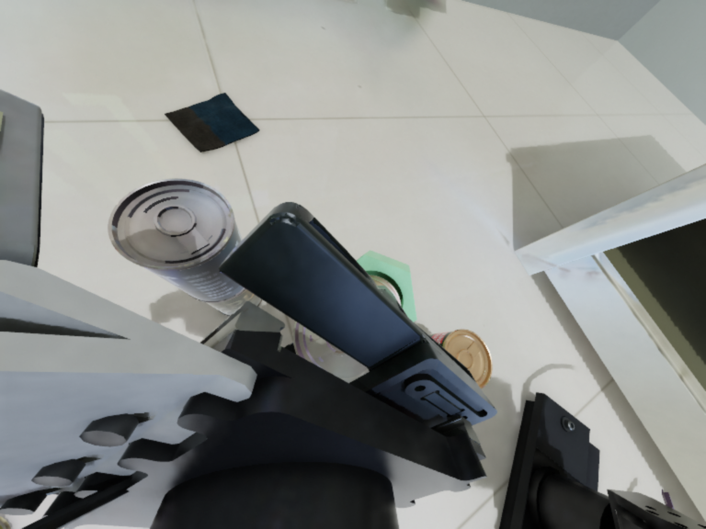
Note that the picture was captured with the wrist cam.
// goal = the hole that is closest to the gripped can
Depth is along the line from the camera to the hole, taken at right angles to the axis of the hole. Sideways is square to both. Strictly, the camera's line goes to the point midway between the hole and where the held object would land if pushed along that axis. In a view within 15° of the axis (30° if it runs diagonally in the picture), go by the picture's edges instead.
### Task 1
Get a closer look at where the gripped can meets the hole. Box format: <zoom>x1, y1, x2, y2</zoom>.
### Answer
<zoom>320, 230, 450, 360</zoom>
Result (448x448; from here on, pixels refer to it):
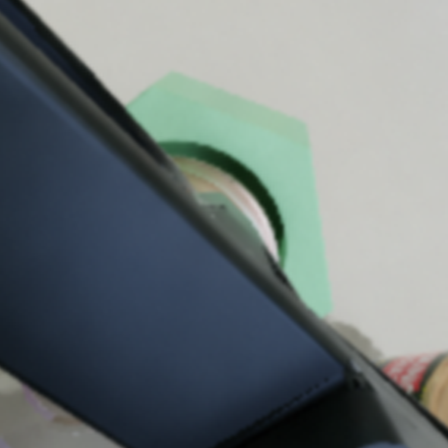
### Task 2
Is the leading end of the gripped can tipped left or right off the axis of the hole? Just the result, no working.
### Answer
right
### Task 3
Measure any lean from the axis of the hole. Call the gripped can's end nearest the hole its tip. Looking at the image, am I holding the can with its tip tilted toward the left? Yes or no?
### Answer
No
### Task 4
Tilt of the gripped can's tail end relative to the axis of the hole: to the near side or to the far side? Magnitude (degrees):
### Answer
near side, 1.8°
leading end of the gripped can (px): (173, 258)
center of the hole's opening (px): (178, 244)
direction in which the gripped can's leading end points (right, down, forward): [0.31, -0.08, 0.95]
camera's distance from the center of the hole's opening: 21.1 cm
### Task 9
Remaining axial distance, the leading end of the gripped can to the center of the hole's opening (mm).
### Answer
Unclear from this far: probably 4 to 26 mm. A closer look would help.
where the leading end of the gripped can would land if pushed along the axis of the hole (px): (180, 243)
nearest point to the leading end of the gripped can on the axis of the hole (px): (171, 259)
